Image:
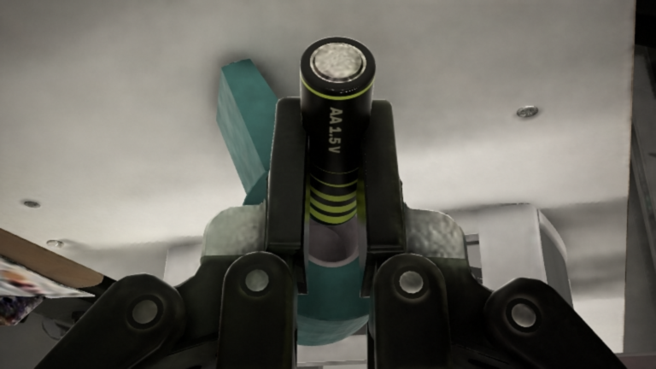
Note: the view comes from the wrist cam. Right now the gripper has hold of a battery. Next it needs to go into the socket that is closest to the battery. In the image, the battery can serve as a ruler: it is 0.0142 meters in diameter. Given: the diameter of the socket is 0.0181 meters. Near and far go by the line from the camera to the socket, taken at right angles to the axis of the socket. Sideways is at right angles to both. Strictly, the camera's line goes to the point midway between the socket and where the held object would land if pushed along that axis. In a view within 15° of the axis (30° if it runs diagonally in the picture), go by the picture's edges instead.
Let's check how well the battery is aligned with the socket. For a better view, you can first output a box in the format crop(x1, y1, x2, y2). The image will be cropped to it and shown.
crop(220, 60, 460, 300)
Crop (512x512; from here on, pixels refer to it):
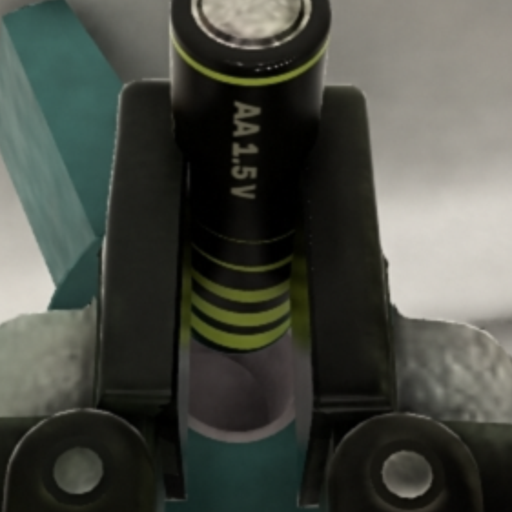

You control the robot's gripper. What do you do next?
Swing the battery's tail end 13° to the right and 2° toward the viewer, pivoting on its leading end. Move the battery 2.8 mm to the right and 1.4 mm away from the viewer. Then push it straight in.

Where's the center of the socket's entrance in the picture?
(232, 365)

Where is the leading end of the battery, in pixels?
(235, 310)

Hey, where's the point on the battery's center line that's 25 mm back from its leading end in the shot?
(242, 182)

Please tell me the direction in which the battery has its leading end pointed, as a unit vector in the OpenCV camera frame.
[-0.02, 0.55, 0.83]

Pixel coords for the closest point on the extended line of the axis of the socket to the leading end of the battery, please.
(261, 312)

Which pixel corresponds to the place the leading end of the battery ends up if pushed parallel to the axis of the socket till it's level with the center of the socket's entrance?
(208, 363)
